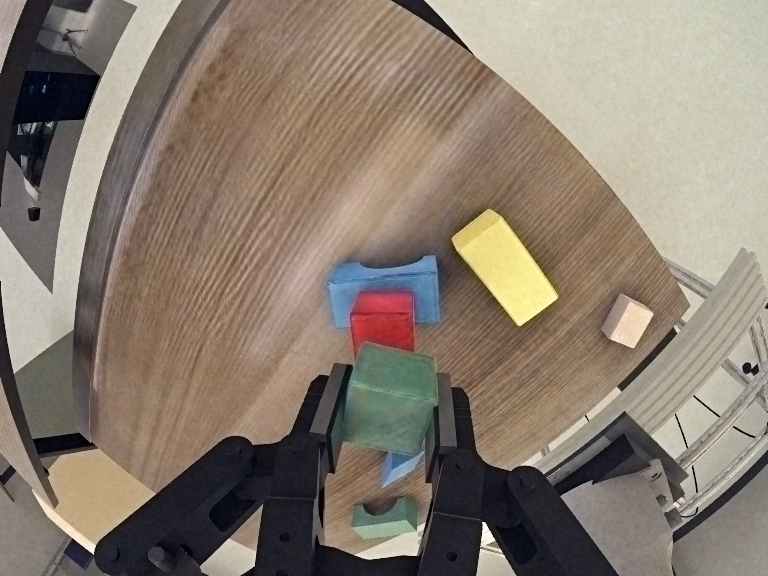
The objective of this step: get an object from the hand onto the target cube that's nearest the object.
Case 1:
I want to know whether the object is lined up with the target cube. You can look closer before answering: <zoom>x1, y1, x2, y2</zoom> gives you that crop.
<zoom>280, 270, 460, 450</zoom>
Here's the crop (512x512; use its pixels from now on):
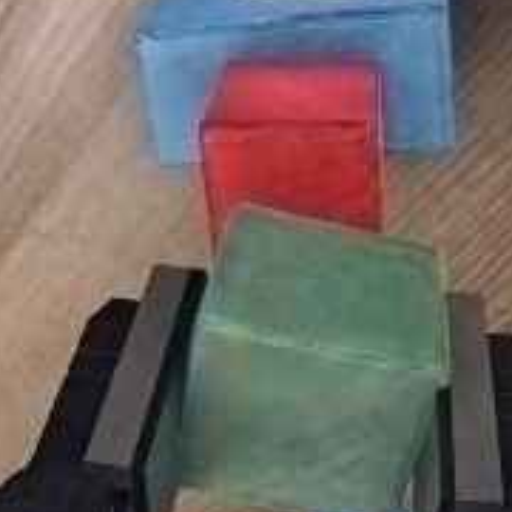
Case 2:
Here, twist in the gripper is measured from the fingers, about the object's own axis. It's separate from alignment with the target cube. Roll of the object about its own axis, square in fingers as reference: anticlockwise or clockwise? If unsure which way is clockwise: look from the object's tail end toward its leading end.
clockwise
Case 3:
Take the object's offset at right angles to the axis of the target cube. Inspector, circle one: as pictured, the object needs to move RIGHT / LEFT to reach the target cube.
Left
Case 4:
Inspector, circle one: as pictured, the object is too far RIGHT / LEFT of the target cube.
Right
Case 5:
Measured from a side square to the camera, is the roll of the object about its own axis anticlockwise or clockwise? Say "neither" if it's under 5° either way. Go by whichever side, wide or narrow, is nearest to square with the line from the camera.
clockwise
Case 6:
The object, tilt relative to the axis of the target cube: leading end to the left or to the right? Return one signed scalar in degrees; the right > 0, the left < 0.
+1
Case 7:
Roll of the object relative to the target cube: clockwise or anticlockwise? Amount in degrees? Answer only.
clockwise, 15°
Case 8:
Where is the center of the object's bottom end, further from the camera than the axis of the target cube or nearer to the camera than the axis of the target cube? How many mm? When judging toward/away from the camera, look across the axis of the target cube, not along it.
further, 2.0 mm
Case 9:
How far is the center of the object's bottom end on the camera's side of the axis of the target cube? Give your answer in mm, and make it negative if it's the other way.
-2.0
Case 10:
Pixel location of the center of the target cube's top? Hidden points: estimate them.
(291, 206)
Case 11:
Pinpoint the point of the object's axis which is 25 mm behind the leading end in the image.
(303, 419)
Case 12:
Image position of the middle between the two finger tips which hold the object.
(311, 360)
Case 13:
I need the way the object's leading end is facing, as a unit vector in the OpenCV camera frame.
[0.09, -0.35, 0.93]
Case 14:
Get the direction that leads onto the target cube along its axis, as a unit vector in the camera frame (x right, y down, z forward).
[0.08, -0.38, 0.92]
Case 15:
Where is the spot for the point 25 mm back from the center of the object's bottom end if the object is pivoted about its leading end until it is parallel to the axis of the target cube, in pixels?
(305, 423)
